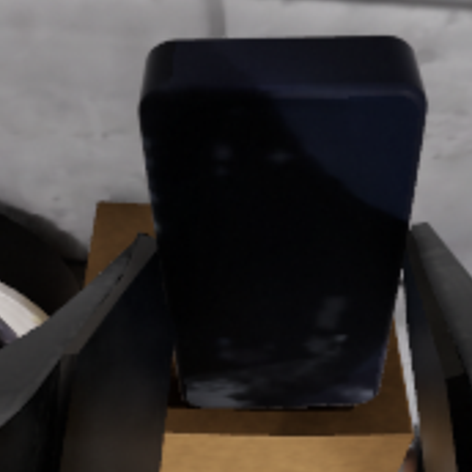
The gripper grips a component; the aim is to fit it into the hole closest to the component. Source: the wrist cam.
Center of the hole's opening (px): [257, 384]
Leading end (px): [279, 383]
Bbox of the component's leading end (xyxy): [188, 354, 371, 410]
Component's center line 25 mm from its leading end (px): [280, 317]
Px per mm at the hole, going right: 4.6
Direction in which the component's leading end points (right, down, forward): [0.02, 0.82, 0.58]
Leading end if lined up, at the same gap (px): [259, 372]

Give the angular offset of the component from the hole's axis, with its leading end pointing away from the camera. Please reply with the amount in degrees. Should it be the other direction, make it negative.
+3.6

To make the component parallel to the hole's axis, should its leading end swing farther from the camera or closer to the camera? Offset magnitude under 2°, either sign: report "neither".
Closer

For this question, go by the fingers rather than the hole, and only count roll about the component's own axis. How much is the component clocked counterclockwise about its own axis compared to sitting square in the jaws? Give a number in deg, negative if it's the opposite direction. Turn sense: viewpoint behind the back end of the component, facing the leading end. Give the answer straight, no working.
+2.1

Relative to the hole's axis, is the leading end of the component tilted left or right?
Right

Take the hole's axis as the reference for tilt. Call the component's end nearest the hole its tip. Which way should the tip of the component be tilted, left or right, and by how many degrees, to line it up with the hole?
Left, 4.9 degrees

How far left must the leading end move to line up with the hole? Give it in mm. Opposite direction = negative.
+4.5

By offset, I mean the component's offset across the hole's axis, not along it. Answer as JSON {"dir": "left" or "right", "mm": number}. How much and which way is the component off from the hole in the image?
{"dir": "right", "mm": 4.5}
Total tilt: 6.1°
